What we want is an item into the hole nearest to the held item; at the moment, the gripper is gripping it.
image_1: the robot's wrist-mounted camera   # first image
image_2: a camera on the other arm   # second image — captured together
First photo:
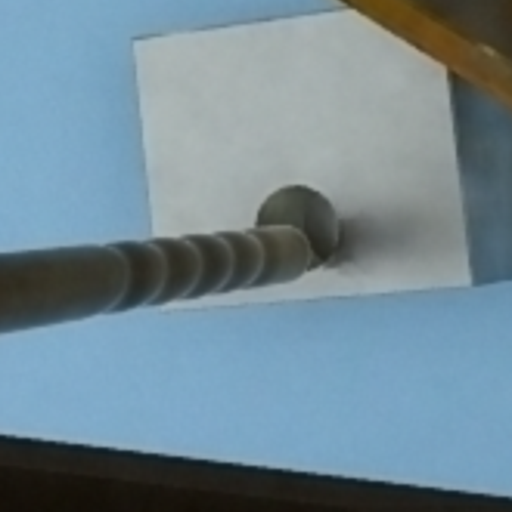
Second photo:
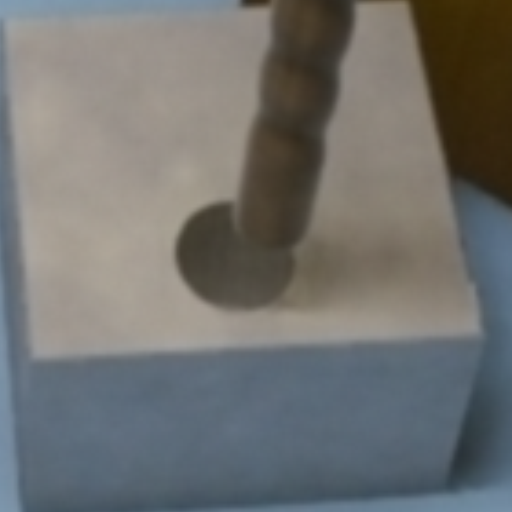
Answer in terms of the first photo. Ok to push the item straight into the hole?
No. Shift the item 3.2 mm up in the image and 2.3 mm away from the camera. Then slide it straight in.
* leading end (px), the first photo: (285, 253)
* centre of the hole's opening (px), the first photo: (296, 229)
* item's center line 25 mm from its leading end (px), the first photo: (220, 262)
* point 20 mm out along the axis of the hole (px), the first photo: (246, 232)
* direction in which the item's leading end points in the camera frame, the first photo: [0.44, 0.04, 0.90]
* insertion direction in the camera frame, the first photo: [0.46, 0.05, 0.89]
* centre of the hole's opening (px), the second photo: (235, 255)
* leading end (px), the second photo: (271, 220)
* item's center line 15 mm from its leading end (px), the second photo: (287, 139)
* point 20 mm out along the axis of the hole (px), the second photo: (250, 149)
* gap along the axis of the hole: 12.2 mm
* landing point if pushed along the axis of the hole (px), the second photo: (261, 283)
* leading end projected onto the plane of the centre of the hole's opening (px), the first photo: (314, 250)
